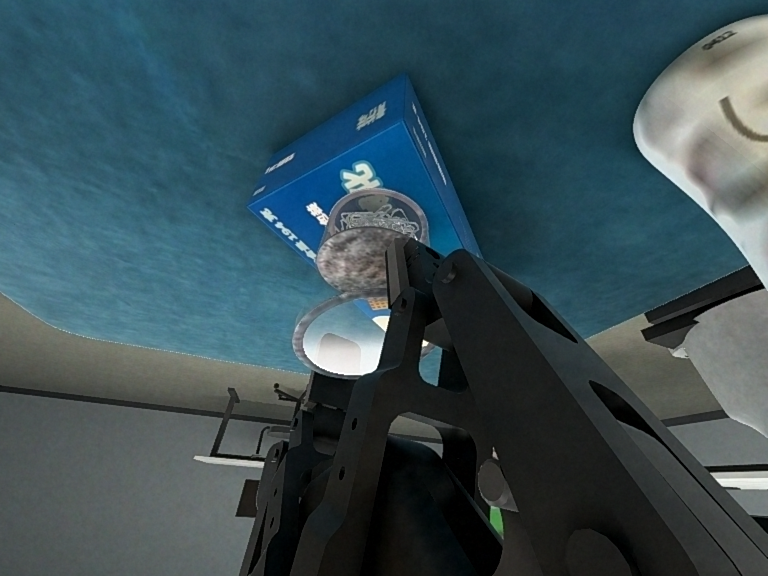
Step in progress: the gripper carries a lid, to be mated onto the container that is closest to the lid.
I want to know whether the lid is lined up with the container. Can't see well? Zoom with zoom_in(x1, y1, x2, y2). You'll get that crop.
zoom_in(280, 150, 550, 420)
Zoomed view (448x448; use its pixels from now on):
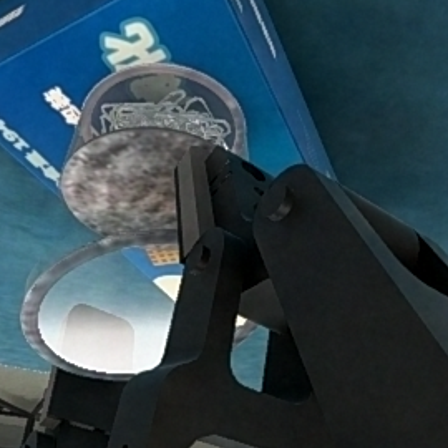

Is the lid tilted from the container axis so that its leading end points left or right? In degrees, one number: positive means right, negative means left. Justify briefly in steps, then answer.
Leading end at [147, 299]
10 mm back along its center line: [151, 332]
If it were straight, that would be at [143, 336]
The difference has a component of 8.1 px right
At about 4.16 px/mm, that's 8.1 / 4.16 = 1.9 mm
Its back end leans asin(1.9 / 10) = 11° that way, so its leading end points left
Answer: -11

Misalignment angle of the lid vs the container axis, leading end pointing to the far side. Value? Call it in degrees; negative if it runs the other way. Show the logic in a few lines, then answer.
If it were straight, the lid would be seen about 63° from end-on
It's seen about 53° from end-on
Its back end leans 63 - 53 = 10° to the near side, so its leading end points to the far side
Answer: +10

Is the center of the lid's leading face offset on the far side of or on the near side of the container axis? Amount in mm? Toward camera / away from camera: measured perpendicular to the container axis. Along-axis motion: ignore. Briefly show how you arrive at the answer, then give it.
Leading end at [147, 299], container at [155, 199]
Gap along the axis ≈ 35.5 mm
Pushed straight on, it lands at [158, 191]
Its miss has a component of 8.1 px to the near side
Scale that way ≈ 2.11 px/mm
Offset = 8.1 / 2.11 = 3.8 mm
Answer: Near side, 3.8 mm

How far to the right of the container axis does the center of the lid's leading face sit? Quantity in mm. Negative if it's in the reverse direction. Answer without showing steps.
+0.6

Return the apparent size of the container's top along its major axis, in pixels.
196 px

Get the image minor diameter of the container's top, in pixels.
123 px

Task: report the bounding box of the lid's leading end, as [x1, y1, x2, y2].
[23, 211, 262, 361]

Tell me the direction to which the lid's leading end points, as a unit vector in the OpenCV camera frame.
[-0.15, -0.70, 0.70]

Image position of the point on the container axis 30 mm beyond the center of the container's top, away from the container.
[146, 287]
